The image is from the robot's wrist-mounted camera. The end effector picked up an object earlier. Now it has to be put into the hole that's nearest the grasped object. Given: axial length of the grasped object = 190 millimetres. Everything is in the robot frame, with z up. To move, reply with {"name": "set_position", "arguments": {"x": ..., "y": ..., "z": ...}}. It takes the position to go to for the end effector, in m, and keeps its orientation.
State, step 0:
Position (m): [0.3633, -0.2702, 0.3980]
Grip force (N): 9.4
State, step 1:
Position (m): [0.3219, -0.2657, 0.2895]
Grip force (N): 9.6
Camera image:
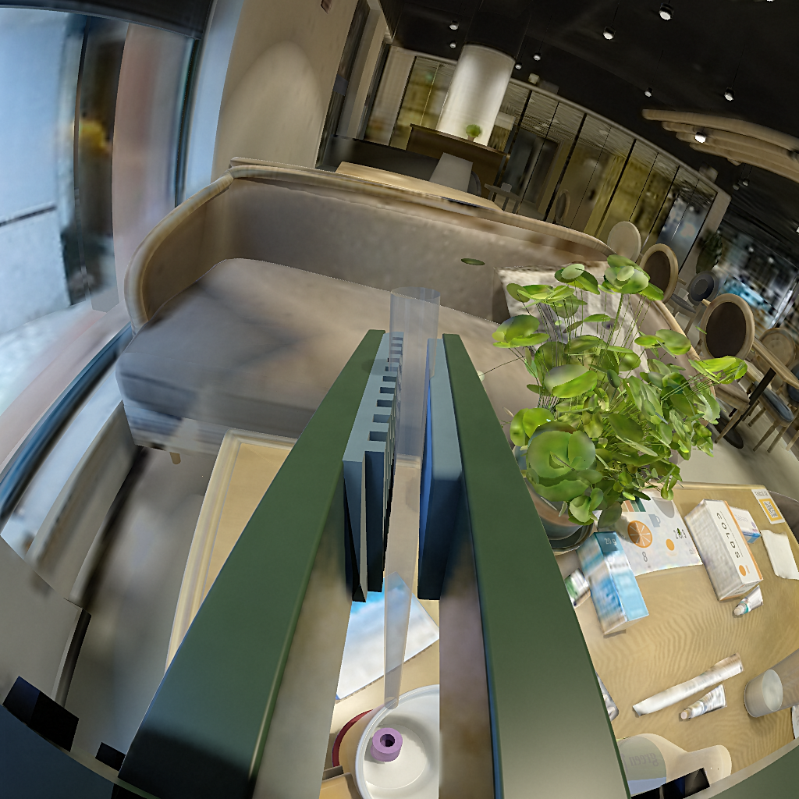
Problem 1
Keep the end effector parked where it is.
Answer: {"name": "set_position", "arguments": {"x": 0.3219, "y": -0.2657, "z": 0.2895}}

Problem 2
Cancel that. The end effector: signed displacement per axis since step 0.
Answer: [-0.0414, 0.0045, -0.1085]

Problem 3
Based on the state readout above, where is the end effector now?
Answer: [0.3219, -0.2657, 0.2895]

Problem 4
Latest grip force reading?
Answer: 9.6 N
